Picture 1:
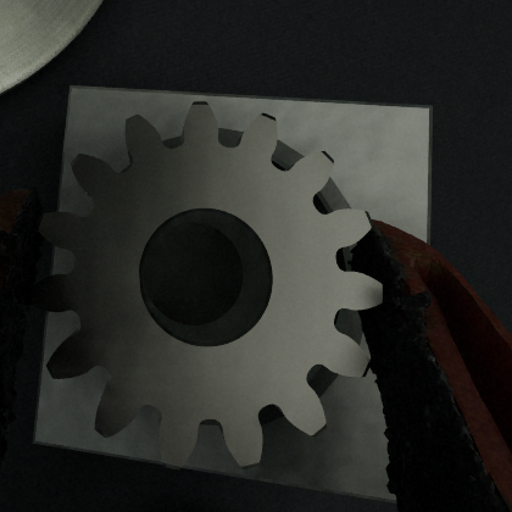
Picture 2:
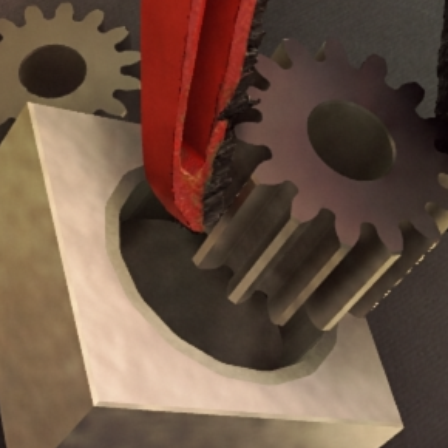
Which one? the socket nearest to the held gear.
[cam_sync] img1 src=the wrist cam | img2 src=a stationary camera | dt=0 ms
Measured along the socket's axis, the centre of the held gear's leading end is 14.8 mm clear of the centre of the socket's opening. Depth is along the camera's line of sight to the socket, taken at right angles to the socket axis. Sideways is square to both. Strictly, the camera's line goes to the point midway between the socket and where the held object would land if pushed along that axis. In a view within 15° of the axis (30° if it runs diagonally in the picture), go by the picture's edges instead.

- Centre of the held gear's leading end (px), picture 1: [193, 272]
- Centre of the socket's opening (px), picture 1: [221, 272]
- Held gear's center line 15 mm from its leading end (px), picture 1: [199, 274]
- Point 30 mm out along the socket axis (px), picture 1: [202, 290]
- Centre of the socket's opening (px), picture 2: [225, 266]
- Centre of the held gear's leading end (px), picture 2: [285, 224]
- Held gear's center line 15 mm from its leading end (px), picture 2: [323, 176]
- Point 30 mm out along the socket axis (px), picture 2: [318, 164]
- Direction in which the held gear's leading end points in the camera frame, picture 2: [-0.34, 0.47, 0.81]
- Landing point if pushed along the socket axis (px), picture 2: [241, 272]
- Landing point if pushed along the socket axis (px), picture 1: [203, 265]

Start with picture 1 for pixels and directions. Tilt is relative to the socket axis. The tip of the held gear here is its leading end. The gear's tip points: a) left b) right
a

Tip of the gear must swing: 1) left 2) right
2

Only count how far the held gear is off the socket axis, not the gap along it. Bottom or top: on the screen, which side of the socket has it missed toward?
top

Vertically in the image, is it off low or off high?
High

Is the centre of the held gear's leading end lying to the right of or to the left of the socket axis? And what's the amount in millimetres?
3.1 mm left

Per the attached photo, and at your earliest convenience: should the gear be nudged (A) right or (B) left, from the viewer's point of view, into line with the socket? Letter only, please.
A

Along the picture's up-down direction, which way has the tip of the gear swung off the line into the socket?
Downward

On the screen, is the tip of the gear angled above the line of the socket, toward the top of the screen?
No

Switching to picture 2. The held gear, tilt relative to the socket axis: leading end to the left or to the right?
Right

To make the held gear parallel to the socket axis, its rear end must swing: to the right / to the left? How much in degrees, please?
3 deg right
